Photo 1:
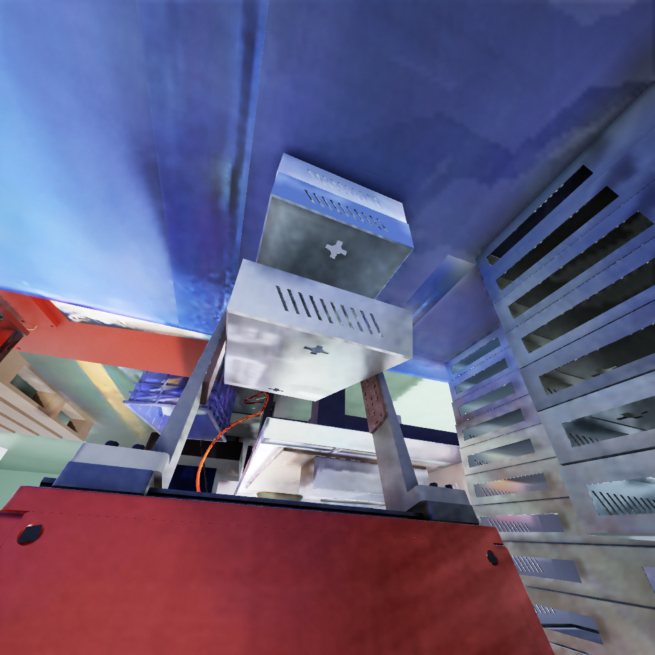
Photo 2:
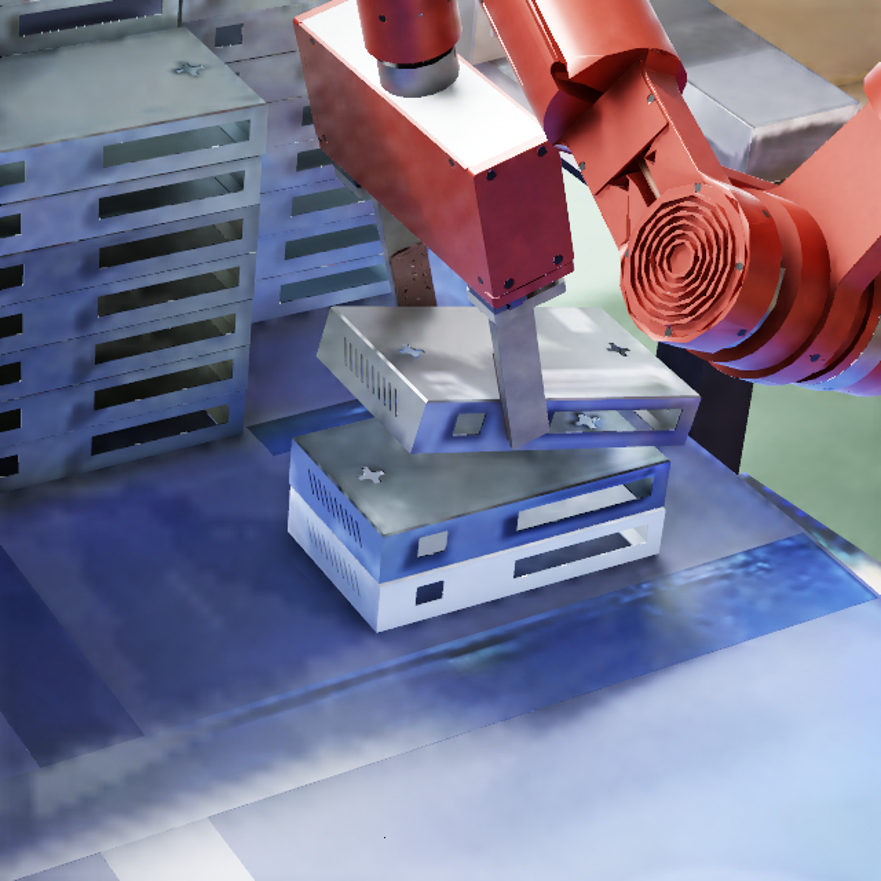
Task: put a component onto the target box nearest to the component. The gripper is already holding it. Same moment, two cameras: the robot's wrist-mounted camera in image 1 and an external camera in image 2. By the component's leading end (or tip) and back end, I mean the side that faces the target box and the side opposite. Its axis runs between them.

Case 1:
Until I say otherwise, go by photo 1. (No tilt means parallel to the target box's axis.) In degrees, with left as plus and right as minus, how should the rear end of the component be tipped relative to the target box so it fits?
-3°
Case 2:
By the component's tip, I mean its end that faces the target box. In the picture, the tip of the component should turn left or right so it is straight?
left
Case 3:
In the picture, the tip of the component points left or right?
right
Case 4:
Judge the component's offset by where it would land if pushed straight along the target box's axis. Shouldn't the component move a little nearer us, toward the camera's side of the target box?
Yes
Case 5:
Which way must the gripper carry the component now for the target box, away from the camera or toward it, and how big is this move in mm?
Toward the camera, 6 mm.
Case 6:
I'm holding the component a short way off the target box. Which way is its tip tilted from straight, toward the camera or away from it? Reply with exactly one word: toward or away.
toward
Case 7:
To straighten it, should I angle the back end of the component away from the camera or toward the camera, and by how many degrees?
Toward the camera, 13 degrees
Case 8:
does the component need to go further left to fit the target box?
no
